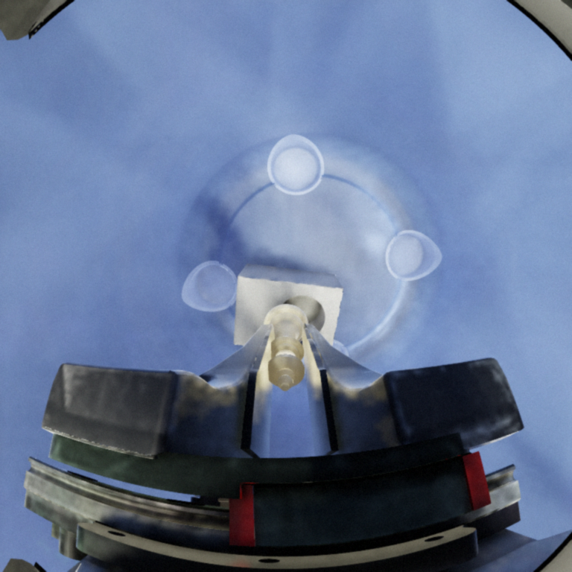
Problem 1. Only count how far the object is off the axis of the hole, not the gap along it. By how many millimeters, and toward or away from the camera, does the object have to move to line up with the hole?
3.1 mm away from the camera.

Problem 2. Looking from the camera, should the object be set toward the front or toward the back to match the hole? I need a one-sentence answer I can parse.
It should be set toward the back.

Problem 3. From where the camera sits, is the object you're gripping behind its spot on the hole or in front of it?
In front

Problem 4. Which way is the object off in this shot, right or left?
It's off to the left.
